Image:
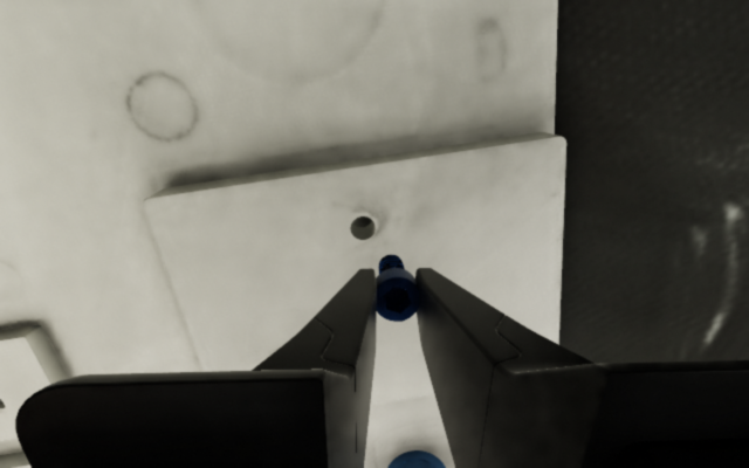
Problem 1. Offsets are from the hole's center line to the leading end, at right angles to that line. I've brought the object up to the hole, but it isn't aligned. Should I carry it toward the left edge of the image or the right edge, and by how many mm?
The left edge, 7.2 mm
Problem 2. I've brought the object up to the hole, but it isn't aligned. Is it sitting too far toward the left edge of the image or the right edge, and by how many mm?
The right edge, 7.2 mm
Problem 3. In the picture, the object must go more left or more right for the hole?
More left
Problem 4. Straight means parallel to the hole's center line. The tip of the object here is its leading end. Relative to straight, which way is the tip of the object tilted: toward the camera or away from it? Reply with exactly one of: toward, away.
away
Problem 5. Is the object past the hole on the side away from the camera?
Yes
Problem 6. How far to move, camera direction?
8.1 mm toward the camera.
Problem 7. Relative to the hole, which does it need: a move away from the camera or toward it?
toward
